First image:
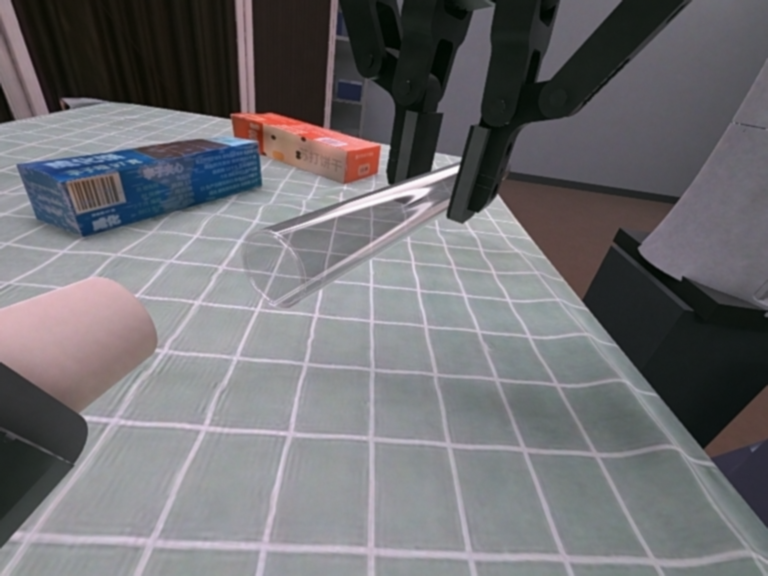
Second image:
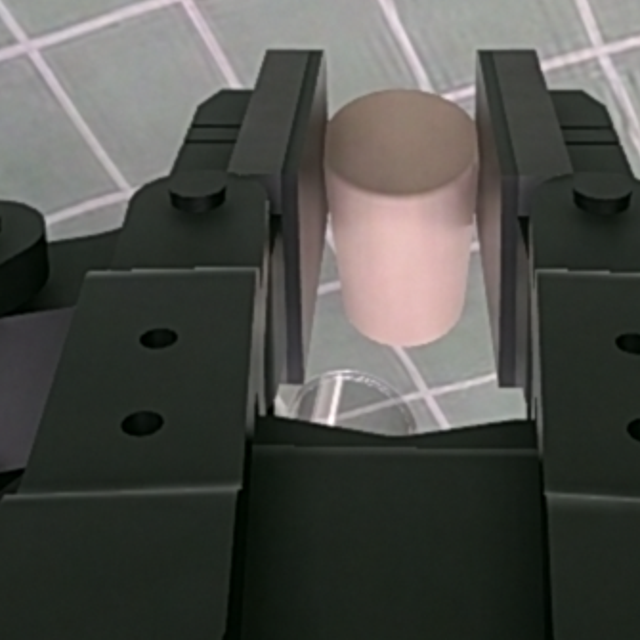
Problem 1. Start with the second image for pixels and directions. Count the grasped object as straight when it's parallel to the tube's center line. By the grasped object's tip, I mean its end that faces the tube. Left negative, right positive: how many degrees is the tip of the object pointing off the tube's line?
11°
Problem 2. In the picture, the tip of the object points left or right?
right
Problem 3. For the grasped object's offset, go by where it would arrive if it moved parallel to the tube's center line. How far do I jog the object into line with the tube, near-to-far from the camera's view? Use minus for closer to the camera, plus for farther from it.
+2.6 mm
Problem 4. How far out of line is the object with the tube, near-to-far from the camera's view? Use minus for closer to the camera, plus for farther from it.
-2.6 mm
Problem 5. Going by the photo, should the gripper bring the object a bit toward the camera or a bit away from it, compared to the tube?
A bit away from the camera, 2.6 mm.
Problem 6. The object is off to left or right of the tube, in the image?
Right
